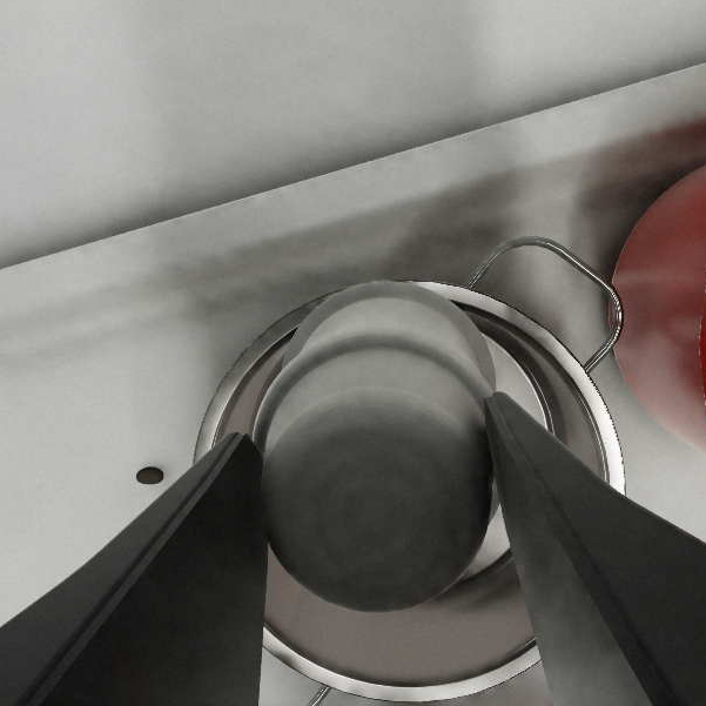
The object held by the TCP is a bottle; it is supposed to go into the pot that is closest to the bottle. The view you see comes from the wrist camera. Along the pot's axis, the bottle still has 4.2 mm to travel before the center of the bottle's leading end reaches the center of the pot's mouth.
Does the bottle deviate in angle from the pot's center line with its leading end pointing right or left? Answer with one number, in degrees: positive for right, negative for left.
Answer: 0
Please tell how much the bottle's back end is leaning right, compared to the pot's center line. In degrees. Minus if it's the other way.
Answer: 0
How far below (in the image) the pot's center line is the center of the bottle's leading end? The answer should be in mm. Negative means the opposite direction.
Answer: -26
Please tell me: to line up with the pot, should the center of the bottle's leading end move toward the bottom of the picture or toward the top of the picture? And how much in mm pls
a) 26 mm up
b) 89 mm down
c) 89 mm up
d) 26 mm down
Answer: d
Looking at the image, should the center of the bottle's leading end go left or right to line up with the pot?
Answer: Right
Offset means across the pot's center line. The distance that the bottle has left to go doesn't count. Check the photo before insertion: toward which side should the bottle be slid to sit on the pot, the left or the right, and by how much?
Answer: The right, 4 mm
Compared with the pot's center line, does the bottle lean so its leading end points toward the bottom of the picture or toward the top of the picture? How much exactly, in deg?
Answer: 3° up
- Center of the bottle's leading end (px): (387, 387)
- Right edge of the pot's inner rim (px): (608, 500)
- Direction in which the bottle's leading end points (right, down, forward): [0.04, -0.14, 0.99]
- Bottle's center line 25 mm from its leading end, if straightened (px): (383, 410)
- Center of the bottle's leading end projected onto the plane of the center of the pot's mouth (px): (388, 384)
